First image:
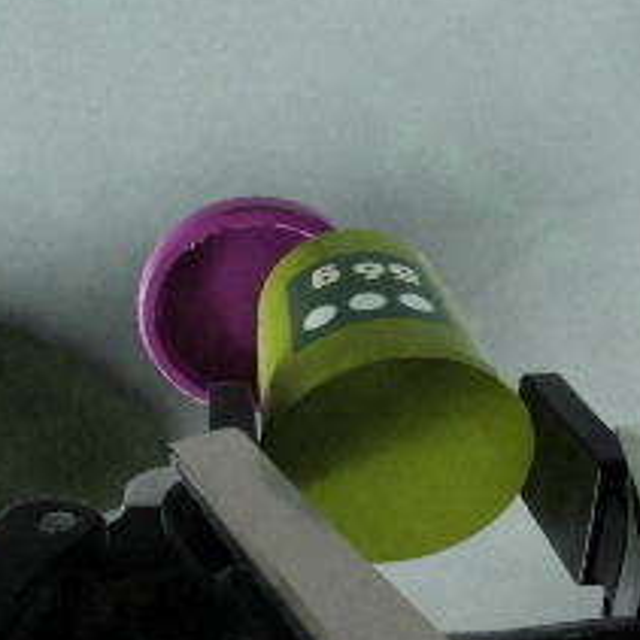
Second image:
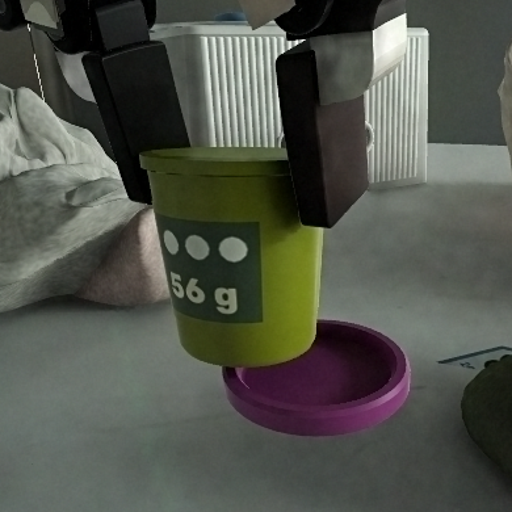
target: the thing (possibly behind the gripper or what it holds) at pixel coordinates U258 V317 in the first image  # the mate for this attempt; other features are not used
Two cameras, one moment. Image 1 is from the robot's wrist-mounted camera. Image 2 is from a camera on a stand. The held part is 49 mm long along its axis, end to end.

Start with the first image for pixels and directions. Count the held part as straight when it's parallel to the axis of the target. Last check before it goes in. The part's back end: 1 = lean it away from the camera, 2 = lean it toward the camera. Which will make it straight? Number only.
2
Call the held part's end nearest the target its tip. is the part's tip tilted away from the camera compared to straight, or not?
no
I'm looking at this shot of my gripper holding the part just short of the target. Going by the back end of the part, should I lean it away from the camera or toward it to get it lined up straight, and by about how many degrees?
Toward the camera, 4.7°
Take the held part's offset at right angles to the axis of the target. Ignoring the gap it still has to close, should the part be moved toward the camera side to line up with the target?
No
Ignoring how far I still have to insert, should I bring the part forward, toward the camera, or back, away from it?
I should bring it back.
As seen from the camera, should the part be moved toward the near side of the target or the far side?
far
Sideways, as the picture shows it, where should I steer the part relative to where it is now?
Further left
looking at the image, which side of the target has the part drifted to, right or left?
right
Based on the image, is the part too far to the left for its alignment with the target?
No
